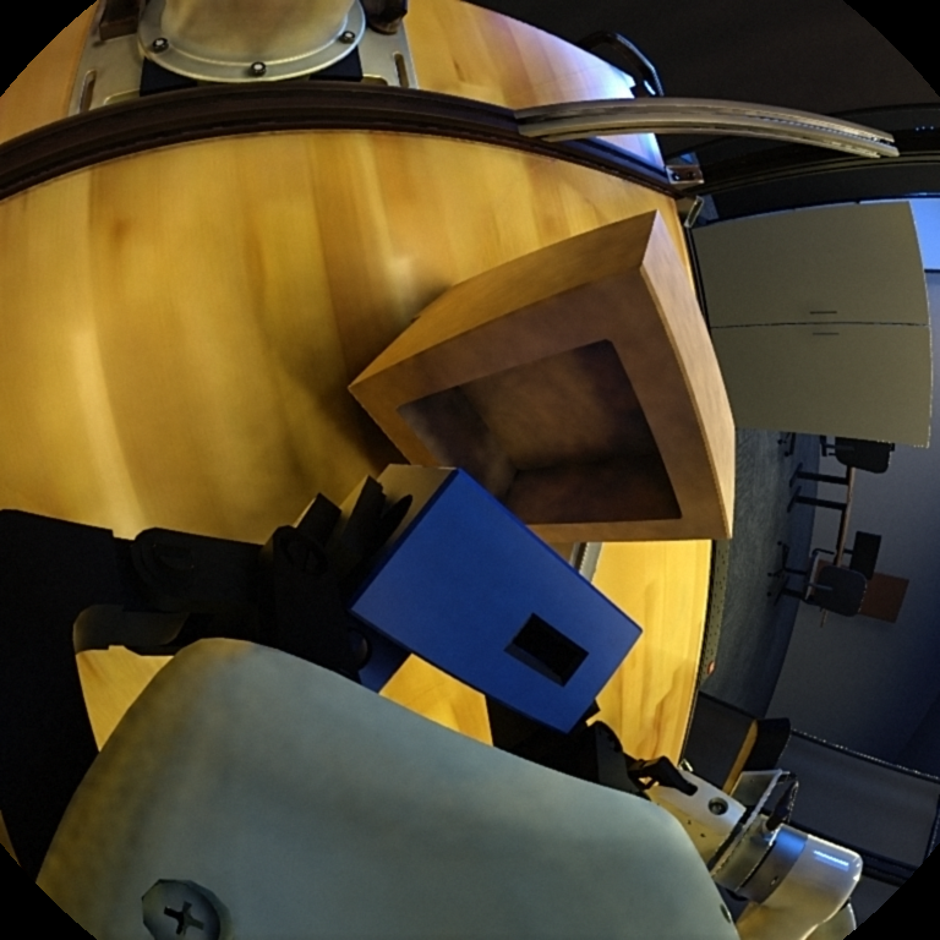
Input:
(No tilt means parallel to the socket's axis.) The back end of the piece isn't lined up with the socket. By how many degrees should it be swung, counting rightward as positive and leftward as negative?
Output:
+11°
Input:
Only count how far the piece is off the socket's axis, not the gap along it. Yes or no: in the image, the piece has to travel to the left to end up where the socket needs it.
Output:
No
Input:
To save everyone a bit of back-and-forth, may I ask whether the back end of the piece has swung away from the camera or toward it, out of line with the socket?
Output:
Away
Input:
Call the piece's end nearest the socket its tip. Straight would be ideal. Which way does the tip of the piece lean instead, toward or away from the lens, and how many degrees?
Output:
Toward the lens, 21°
